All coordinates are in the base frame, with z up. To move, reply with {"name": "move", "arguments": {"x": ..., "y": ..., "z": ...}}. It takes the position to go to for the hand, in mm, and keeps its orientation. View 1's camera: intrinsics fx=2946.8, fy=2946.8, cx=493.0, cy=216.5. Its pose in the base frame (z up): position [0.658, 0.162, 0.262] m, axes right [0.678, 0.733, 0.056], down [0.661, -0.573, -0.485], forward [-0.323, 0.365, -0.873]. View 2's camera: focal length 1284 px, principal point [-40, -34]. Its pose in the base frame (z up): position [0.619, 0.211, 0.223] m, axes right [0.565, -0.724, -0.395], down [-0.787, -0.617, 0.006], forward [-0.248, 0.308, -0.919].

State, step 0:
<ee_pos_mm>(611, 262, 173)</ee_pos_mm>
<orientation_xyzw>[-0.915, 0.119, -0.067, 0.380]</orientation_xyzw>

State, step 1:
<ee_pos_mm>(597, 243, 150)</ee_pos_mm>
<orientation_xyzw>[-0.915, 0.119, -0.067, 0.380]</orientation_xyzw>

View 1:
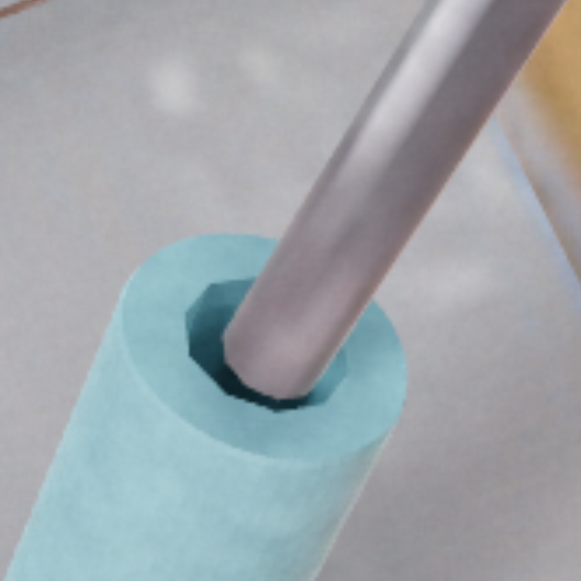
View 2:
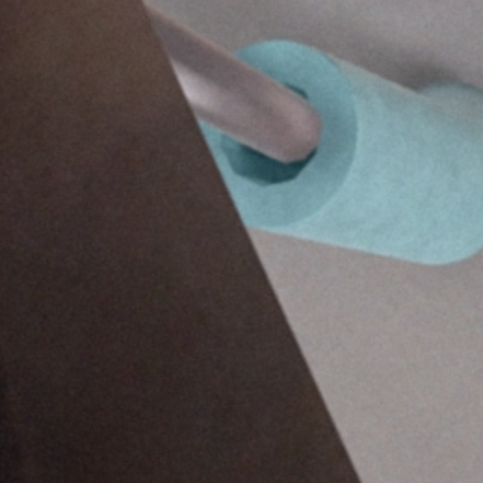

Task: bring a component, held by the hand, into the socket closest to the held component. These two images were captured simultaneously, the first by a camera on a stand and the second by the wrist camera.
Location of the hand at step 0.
(611, 262, 173)

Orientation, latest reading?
[-0.915, 0.119, -0.067, 0.380]

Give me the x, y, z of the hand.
(597, 243, 150)

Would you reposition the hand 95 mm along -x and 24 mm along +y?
{"name": "move", "arguments": {"x": 502, "y": 267, "z": 150}}
